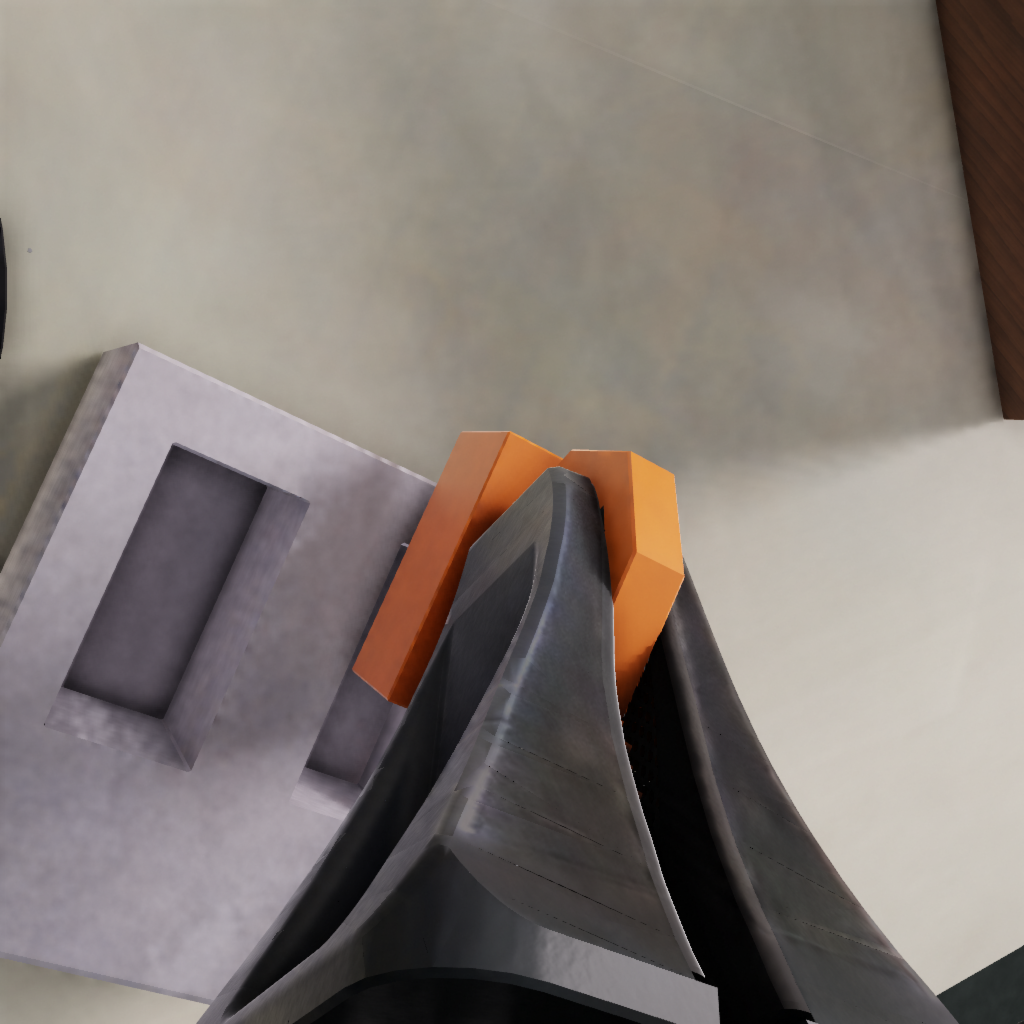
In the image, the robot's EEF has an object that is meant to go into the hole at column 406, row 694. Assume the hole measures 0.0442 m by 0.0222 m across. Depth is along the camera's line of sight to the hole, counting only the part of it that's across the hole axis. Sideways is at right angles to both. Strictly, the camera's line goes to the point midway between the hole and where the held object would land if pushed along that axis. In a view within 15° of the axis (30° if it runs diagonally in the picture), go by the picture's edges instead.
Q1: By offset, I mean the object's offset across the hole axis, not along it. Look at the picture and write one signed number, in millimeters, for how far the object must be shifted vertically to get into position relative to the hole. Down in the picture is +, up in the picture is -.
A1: +20 mm
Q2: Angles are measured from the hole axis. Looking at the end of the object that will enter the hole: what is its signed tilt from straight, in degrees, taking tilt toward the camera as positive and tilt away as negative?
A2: -4°
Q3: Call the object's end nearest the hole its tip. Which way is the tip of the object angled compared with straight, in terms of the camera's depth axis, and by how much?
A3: Away from the camera, 4°
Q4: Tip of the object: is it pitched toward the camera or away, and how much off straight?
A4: Away, 4°
